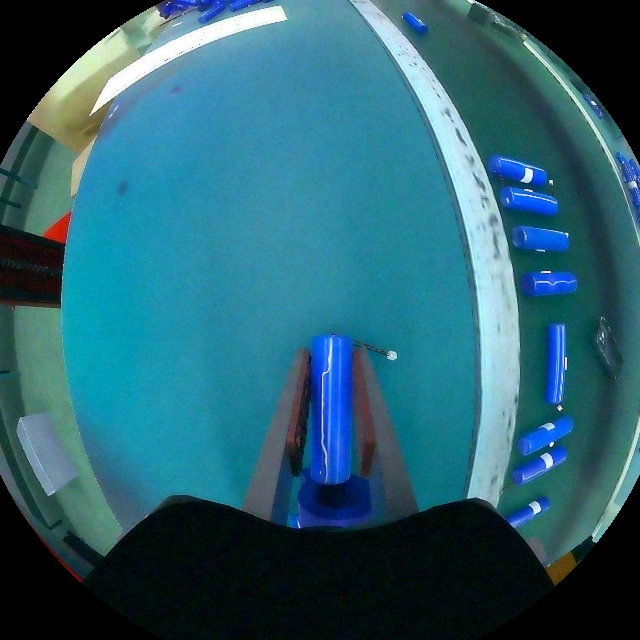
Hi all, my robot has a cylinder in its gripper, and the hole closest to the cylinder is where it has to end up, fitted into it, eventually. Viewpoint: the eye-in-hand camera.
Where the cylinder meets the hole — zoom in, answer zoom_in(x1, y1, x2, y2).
zoom_in(200, 320, 420, 540)
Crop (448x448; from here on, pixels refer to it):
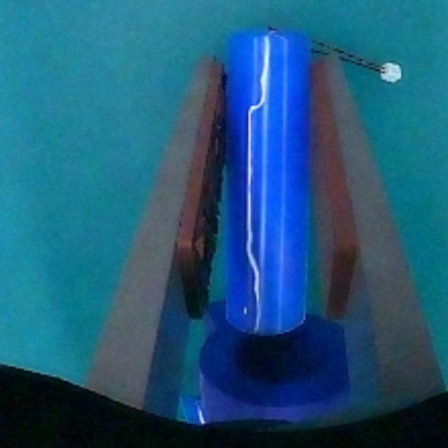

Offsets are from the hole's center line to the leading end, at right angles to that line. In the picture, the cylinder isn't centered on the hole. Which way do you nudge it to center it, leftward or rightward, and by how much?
Rightward, 4 mm

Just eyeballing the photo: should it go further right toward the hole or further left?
It should go further right.

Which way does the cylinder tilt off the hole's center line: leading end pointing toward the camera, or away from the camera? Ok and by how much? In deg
toward, 8°

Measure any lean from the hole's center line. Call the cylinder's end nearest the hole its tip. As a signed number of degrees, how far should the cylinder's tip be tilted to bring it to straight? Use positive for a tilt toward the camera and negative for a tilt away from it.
-8°

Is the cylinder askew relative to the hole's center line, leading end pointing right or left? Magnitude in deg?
left, 1°

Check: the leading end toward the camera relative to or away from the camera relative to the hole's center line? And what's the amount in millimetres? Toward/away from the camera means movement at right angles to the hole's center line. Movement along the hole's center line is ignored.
0 mm
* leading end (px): (265, 319)
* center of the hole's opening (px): (281, 353)
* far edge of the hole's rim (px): (280, 327)
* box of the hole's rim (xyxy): [233, 327, 328, 383]
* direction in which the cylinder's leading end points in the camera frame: [-0.01, 0.99, -0.16]
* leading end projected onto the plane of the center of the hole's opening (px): (265, 353)
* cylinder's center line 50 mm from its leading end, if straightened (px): (264, 116)
